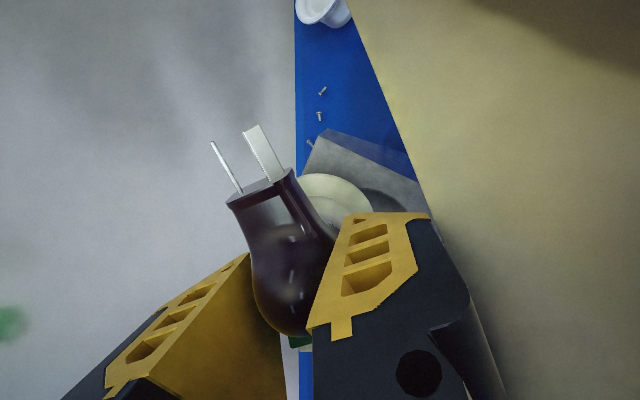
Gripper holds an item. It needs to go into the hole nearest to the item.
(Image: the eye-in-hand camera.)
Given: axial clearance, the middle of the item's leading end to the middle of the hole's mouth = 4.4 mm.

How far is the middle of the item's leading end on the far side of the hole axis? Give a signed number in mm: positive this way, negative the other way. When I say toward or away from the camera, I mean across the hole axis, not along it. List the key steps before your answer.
Leading end at [320, 225], hole at [360, 239]
Gap along the axis ≈ 4.4 mm
Pushed straight in, it lands at [322, 221]
Its miss has a component of 4.8 px nearer to the camera
Scale that way ≈ 1.97 px/mm
Offset = 4.8 / 1.97 = 2.4 mm
So: -2.4
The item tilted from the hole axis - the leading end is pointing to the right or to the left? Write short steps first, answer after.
Leading end at [320, 225]
50 mm back along its center line: [301, 297]
If it were straight, that would be at [287, 290]
The difference has a component of 15.4 px to the right
At about 3.25 px/mm, that's 15.4 / 3.25 = 4.7 mm
Its back end leans asin(4.7 / 50) = 5° that way, so its leading end points to the left
So: left
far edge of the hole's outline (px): [344, 282]
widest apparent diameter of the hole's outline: 110 px
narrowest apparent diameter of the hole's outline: 97 px
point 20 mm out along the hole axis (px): [356, 261]
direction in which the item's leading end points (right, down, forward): [0.12, -0.38, 0.92]
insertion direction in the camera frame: [0.20, -0.33, 0.92]
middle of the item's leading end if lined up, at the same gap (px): [359, 243]
